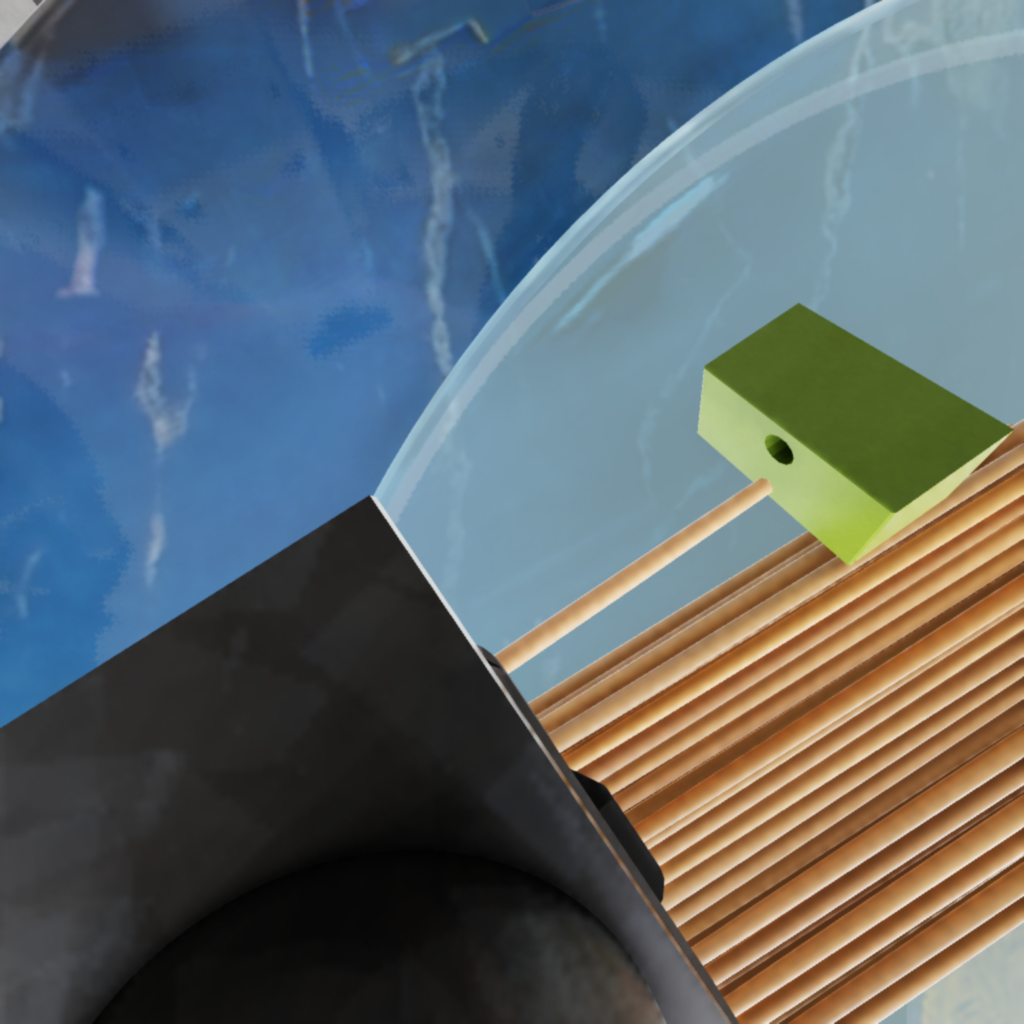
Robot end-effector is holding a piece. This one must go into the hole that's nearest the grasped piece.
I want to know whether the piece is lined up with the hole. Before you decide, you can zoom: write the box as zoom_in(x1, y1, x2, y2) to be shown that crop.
zoom_in(680, 380, 920, 620)
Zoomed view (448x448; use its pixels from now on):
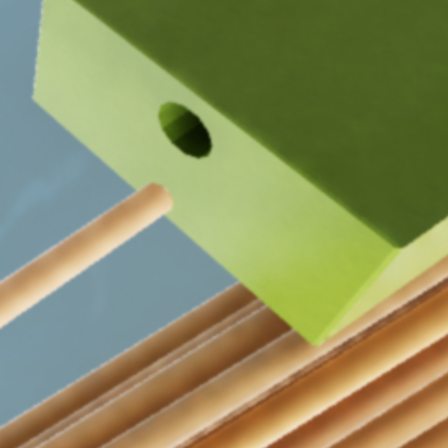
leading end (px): [163, 193]
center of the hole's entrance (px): [184, 130]
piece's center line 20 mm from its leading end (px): [60, 263]
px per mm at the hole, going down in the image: 6.1
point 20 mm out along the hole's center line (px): [88, 196]
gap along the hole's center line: 13.6 mm
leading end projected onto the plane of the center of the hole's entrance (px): [232, 146]
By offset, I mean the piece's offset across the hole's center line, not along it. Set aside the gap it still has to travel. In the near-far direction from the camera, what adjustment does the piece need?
Move it farther from the camera.
